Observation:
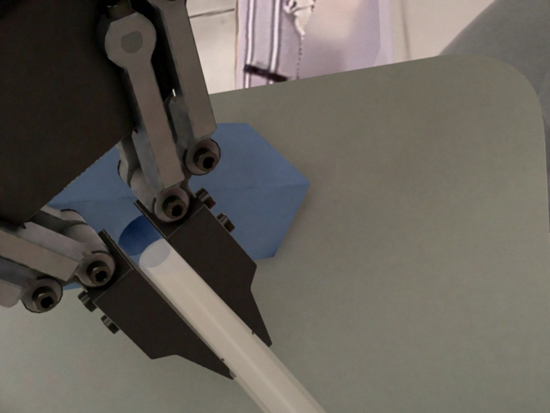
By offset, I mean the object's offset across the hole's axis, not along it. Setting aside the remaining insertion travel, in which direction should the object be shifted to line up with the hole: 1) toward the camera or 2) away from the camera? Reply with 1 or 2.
2
